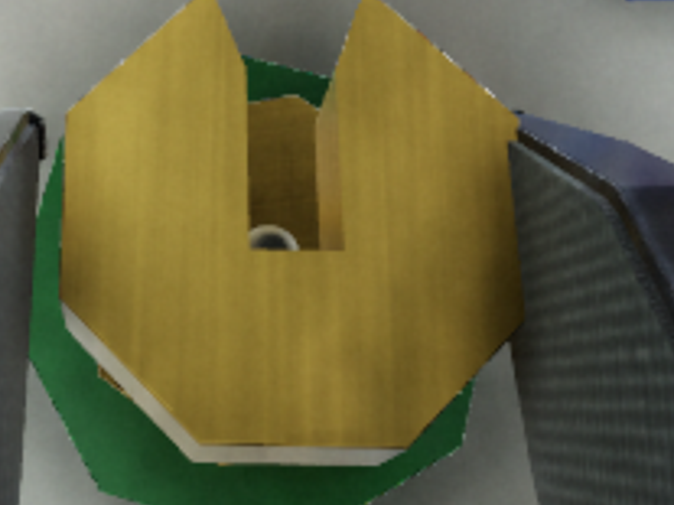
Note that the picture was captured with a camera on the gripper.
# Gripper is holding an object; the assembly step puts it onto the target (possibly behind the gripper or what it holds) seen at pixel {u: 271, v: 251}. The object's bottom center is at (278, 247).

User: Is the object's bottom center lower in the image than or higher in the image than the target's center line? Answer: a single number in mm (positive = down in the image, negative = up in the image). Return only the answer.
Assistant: 0
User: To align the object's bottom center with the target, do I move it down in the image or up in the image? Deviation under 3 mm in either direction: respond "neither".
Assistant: neither
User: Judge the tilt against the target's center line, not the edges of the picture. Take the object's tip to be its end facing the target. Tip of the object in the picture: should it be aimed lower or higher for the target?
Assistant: higher
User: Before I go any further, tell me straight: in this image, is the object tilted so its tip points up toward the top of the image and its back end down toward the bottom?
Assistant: No
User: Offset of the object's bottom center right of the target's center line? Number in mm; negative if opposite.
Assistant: 0
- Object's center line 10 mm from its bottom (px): (290, 215)
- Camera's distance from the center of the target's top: 11.4 cm
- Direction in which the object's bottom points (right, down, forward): [0.02, 0.38, 0.92]
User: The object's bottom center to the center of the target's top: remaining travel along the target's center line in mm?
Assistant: Hard to tell when looking along the axis: probably 0 to 10 mm. A look from the side would settle it.
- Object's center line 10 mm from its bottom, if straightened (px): (287, 230)
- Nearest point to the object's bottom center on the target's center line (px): (273, 246)
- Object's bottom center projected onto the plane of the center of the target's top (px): (275, 252)
